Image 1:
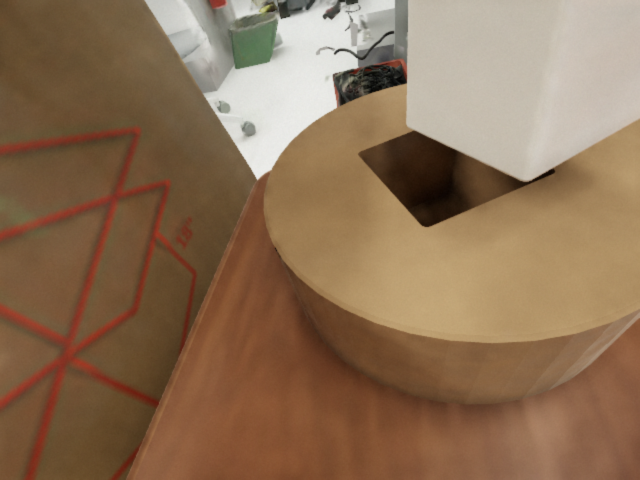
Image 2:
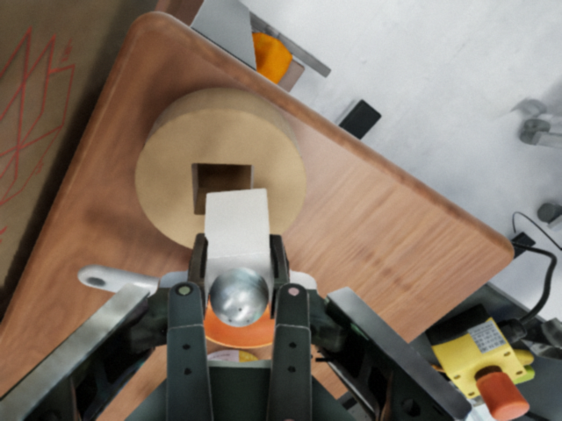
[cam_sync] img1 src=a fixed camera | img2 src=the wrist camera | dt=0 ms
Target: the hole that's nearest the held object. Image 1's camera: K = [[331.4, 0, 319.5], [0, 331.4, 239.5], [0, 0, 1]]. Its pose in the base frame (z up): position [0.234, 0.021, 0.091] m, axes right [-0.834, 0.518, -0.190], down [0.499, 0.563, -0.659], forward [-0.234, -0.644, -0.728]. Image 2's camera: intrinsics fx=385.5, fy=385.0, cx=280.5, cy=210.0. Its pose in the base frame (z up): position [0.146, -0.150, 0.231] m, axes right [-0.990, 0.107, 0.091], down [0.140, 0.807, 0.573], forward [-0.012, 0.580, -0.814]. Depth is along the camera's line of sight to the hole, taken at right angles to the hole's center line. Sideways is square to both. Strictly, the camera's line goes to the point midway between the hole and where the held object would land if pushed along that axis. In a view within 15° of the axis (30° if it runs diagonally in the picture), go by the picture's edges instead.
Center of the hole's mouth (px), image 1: [445, 161]
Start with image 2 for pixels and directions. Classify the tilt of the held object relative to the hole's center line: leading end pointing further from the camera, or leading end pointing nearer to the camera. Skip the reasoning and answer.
Further
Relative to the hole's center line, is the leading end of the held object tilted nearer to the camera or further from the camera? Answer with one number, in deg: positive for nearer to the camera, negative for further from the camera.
-4.4
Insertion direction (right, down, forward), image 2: [-0.09, -0.57, 0.81]
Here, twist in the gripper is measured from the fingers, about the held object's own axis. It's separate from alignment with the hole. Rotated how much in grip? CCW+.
+7.9°
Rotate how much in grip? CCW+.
-7.9°
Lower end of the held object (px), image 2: [239, 215]
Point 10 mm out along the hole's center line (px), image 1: [449, 127]
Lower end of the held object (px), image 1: [514, 121]
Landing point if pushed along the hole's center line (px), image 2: [239, 204]
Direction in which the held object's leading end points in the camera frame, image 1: [0.22, 0.71, 0.67]
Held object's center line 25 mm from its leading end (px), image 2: [239, 240]
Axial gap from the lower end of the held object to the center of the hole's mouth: 1.20 cm
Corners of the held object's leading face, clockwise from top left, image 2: [206, 192], [266, 187], [270, 237], [214, 242]
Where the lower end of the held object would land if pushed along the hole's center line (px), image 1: [502, 165]
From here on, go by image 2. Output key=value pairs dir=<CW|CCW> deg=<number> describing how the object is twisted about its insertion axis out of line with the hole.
dir=CCW deg=7.2
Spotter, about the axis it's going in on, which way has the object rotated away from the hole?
Counterclockwise
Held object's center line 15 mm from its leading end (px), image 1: [528, 46]
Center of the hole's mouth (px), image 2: [223, 190]
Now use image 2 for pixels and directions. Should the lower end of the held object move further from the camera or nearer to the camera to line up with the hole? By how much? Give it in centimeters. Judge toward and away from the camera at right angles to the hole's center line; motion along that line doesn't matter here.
Nearer, 0.93 cm
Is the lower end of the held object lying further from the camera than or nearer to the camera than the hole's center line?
Further
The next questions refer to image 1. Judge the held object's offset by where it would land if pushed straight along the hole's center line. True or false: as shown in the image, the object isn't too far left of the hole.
True
